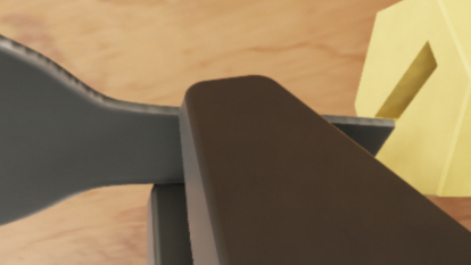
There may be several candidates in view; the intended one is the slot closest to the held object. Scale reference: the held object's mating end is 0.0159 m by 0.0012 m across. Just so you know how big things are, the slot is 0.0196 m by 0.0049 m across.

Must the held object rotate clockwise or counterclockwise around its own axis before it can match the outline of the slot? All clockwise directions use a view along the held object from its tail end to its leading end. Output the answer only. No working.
Counterclockwise
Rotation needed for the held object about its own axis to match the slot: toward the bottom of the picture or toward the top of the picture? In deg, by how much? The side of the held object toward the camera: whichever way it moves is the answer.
Up, 2 deg
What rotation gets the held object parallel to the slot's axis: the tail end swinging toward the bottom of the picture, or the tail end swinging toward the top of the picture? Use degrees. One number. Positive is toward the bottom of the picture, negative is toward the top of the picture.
-1
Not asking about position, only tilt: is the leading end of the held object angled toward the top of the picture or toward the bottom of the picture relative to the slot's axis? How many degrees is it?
Up, 1 deg
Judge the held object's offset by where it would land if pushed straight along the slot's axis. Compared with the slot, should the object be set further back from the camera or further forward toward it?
Further back
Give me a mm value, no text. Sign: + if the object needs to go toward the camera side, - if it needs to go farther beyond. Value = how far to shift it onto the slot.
-2
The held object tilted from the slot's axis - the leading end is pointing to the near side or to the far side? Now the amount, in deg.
Near side, 3 deg
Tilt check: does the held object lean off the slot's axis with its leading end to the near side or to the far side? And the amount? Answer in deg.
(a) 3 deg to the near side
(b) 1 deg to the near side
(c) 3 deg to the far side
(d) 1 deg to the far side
a
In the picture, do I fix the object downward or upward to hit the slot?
Fix it upward in the picture.
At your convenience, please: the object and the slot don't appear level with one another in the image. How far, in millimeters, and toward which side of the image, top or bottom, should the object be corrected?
Toward the top, 8 mm
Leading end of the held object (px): (376, 149)
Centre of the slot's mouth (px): (403, 93)
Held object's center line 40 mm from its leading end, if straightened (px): (71, 142)
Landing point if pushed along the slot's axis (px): (408, 150)
